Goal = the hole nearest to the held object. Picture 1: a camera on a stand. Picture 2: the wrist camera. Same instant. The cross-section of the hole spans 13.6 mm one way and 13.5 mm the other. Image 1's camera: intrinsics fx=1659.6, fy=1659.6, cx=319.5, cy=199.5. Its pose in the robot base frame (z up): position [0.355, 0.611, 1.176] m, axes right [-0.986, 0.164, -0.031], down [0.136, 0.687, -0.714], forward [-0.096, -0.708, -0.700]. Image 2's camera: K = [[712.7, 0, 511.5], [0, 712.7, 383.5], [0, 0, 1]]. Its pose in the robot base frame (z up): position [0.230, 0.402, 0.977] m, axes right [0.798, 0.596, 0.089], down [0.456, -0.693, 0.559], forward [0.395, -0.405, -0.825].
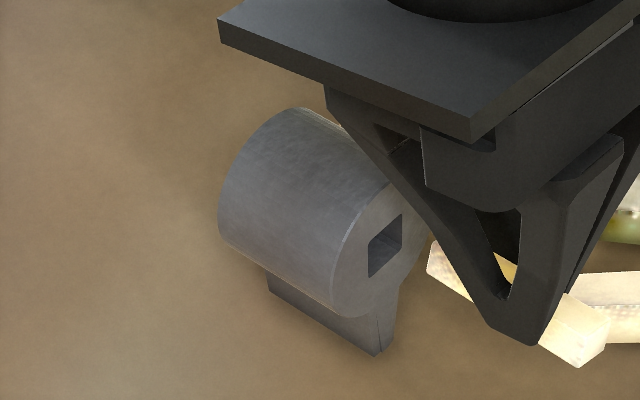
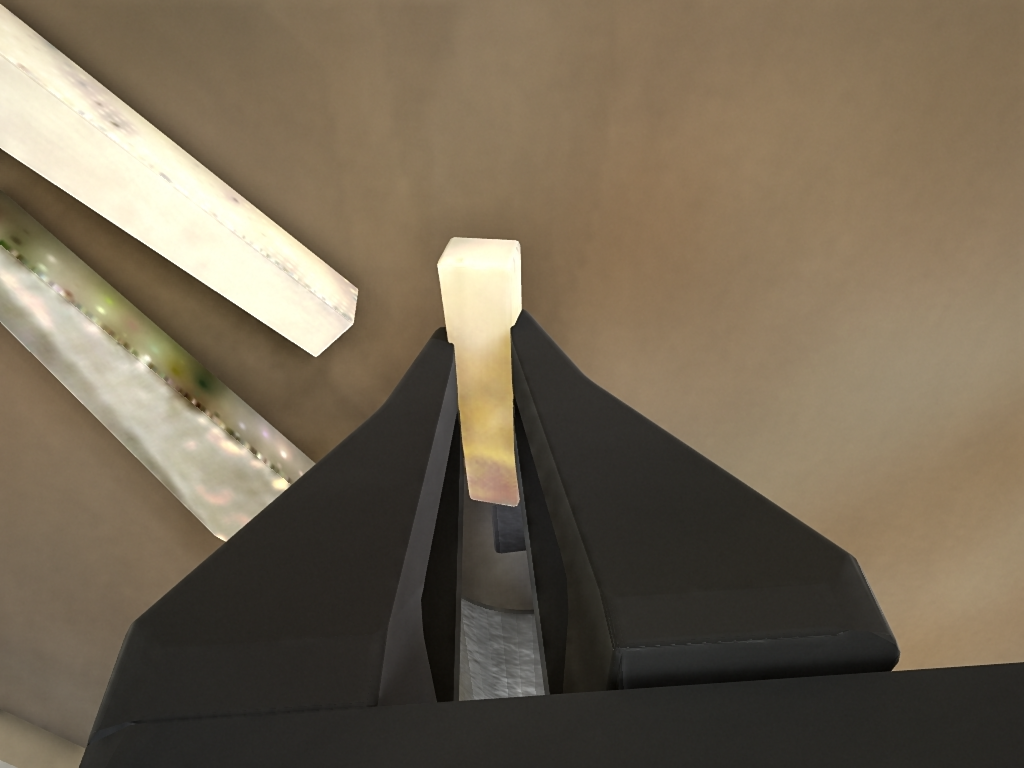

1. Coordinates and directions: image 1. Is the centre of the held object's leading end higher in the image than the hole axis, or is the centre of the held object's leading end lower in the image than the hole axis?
Higher
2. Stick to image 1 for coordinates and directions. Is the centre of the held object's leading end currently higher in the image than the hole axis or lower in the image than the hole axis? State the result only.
Higher
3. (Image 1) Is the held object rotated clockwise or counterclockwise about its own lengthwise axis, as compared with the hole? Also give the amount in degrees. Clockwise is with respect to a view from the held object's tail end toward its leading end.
Clockwise, 13°
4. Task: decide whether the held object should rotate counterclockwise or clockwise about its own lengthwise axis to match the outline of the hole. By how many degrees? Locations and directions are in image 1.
Counterclockwise, 13°
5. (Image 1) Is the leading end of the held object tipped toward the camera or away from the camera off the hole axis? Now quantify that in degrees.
Toward, 1°
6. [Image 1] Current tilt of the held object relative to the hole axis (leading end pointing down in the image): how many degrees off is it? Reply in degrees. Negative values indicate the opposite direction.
-1
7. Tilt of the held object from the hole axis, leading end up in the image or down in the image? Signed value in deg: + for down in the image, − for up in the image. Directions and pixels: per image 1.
-1
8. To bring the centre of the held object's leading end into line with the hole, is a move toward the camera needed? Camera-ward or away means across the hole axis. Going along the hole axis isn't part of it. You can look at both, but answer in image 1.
Yes
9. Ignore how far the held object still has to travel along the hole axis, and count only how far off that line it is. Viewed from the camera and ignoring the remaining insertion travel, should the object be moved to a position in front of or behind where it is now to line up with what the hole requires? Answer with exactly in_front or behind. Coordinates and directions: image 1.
in_front
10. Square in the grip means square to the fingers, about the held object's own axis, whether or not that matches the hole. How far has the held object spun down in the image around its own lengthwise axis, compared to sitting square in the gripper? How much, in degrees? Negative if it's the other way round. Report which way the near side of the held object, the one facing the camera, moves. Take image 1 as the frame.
-11
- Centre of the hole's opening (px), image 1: (385, 246)
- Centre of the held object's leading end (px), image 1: (437, 250)
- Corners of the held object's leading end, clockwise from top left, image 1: (430, 241), (451, 227), (444, 259), (423, 272)
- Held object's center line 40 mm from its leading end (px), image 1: (571, 330)
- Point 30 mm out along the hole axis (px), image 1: (481, 302)
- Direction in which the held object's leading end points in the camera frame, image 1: [-0.75, -0.46, 0.47]
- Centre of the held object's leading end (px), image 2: (498, 489)
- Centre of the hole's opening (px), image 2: (526, 524)
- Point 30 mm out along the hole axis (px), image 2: (520, 401)
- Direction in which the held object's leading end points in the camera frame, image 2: [0.04, 0.84, 0.55]
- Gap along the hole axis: 12.8 mm
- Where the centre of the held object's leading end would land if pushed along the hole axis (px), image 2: (502, 538)
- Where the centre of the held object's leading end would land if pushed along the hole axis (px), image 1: (397, 227)
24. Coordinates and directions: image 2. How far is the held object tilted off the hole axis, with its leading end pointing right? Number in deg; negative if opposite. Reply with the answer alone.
0
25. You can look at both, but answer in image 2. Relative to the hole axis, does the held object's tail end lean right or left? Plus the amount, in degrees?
0°
